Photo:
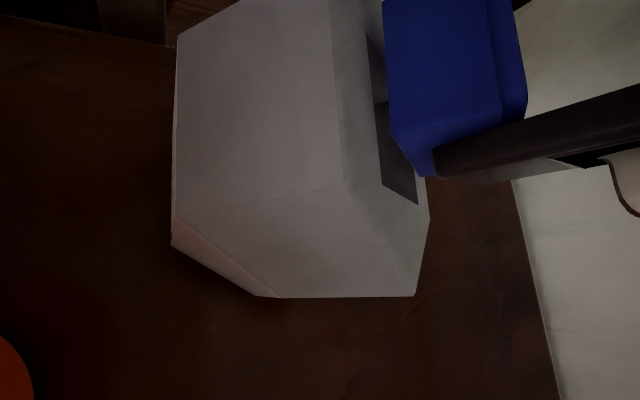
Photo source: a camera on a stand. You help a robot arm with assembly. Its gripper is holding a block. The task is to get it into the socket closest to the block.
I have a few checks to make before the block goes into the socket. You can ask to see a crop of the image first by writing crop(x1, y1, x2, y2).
crop(250, 0, 570, 320)
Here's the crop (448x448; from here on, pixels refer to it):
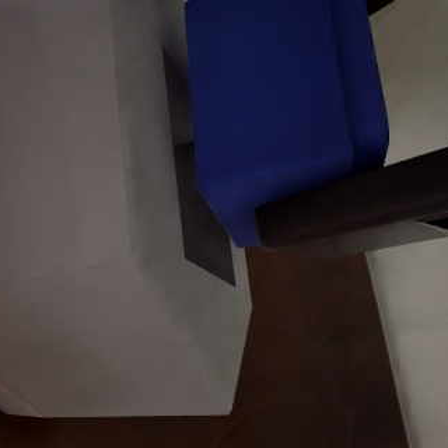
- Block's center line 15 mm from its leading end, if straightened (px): (305,113)
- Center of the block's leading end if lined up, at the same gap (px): (219,178)
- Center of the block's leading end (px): (213,140)
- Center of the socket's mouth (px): (204,182)

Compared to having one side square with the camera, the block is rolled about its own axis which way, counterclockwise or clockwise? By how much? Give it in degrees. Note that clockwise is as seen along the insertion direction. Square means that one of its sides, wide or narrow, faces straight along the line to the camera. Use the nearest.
30 degrees clockwise
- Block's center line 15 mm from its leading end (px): (305,117)

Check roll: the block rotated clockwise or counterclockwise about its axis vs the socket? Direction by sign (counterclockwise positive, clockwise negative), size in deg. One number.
-4

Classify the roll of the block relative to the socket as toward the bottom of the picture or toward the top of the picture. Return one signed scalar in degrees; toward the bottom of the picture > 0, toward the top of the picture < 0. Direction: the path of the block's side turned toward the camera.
-4

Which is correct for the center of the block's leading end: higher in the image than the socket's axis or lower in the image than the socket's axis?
Higher

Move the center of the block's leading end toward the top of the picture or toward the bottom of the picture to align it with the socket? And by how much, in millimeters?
6.6 mm down
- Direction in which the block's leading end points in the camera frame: [-0.90, 0.12, 0.43]
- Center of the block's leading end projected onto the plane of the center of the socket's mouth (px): (198,144)

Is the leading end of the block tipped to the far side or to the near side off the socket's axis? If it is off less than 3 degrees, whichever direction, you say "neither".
neither
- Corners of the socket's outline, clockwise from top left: (161,40), (216,134), (236,287), (185,258)

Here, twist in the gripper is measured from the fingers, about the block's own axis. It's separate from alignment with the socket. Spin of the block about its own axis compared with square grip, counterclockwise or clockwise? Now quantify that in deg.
6 degrees clockwise
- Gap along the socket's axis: 2.8 mm
